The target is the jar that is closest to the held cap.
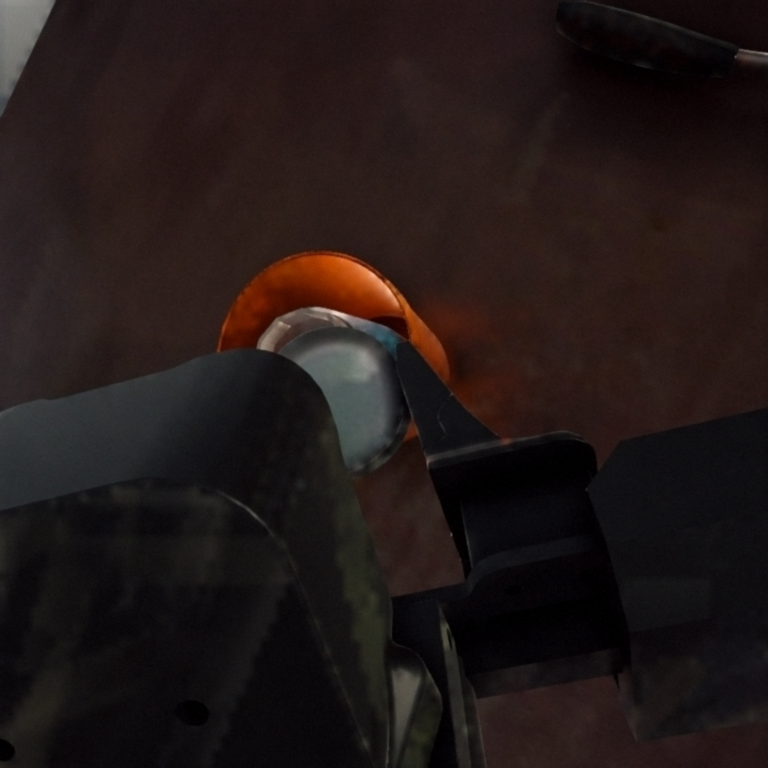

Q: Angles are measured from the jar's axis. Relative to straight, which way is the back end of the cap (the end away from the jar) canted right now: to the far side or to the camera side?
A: Camera side
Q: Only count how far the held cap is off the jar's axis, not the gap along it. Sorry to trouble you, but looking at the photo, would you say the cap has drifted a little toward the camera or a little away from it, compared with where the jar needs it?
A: toward
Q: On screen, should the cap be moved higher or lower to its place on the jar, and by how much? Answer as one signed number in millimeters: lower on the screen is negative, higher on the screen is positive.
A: +10.6 mm
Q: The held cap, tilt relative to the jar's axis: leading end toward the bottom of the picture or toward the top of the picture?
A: down
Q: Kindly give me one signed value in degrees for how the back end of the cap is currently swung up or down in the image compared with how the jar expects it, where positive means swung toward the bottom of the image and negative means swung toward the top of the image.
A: -11°
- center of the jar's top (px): [302, 364]
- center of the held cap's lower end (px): [340, 407]
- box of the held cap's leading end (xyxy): [271, 338, 412, 480]
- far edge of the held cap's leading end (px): [274, 392]
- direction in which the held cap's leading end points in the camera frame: [0.19, 0.26, 0.95]
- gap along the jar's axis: 13.0 mm
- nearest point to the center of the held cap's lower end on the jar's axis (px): [283, 359]
